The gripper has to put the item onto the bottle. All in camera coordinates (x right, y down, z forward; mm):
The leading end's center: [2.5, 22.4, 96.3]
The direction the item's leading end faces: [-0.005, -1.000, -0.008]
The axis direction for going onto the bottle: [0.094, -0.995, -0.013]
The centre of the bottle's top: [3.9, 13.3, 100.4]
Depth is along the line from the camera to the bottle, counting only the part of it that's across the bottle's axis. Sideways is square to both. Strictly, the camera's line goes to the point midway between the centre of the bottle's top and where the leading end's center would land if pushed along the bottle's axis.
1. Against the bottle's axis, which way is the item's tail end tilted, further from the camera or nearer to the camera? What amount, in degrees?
0°
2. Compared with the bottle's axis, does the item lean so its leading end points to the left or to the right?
Left
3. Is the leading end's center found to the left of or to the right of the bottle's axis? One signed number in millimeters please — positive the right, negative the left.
0
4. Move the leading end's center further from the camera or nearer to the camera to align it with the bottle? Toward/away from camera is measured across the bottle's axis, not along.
Further
